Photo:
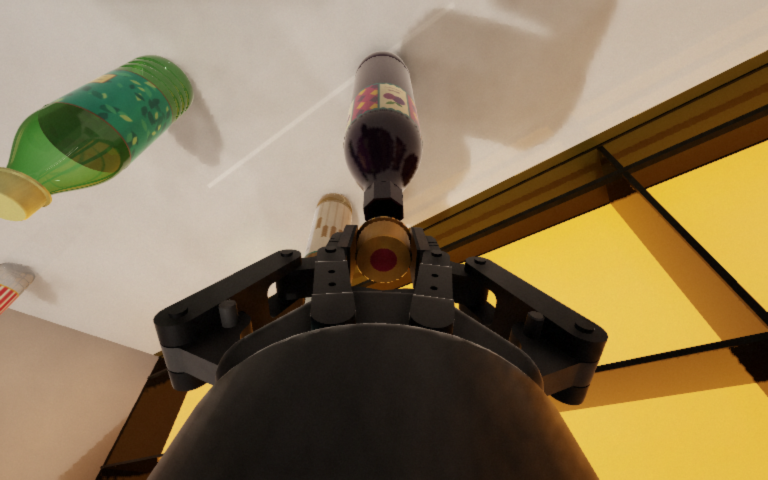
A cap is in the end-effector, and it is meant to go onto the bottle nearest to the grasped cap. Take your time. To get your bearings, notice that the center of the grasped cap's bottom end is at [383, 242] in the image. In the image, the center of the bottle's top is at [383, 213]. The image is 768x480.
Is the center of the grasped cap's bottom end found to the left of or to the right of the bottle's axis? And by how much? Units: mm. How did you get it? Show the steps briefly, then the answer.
Leading end at [383, 242], bottle at [383, 213]
Gap along the axis ≈ 20.9 mm
Pushed straight on, it lands at [383, 218]
Its miss has a component of 0.2 px to the left
Scale that way ≈ 1.6 px/mm
Offset = 0.2 / 1.6 = 0.1 mm
Answer: Left, 0.1 mm
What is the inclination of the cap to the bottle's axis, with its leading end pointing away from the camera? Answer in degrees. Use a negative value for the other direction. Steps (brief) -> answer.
If it were straight, the cap would be seen about 47° from end-on
It's seen about 27° from end-on
Its rear end leans 47 - 27 = 20° nearer to the camera, so its leading end points further from the camera
Answer: 20
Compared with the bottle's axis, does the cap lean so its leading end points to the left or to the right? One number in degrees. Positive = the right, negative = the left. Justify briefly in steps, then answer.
Leading end at [383, 242]
10 mm back along its center line: [383, 250]
If it were straight, that would be at [383, 255]
The difference has a component of 0.1 px to the right
At about 1.81 px/mm, that's 0.1 / 1.81 = 0.1 mm
Its rear end leans asin(0.1 / 10) = 1° that way, so its leading end points to the left
Answer: -1
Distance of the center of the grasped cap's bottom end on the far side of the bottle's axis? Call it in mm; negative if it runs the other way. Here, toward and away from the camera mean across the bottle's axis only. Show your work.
Leading end at [383, 242], bottle at [383, 213]
Gap along the axis ≈ 20.9 mm
Pushed straight on, it lands at [383, 218]
Its miss has a component of 4.7 px further from the camera
Scale that way ≈ 1.2 px/mm
Offset = 4.7 / 1.2 = 3.9 mm
Answer: 3.9
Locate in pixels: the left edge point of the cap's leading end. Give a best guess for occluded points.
[355, 242]
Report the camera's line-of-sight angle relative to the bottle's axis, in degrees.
41°
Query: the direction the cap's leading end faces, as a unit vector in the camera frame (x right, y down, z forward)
[0.00, -0.45, 0.89]
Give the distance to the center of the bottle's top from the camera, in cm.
18.6 cm
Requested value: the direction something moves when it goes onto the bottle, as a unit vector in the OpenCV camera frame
[0.00, -0.72, 0.69]
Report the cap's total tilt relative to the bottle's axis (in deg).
20°
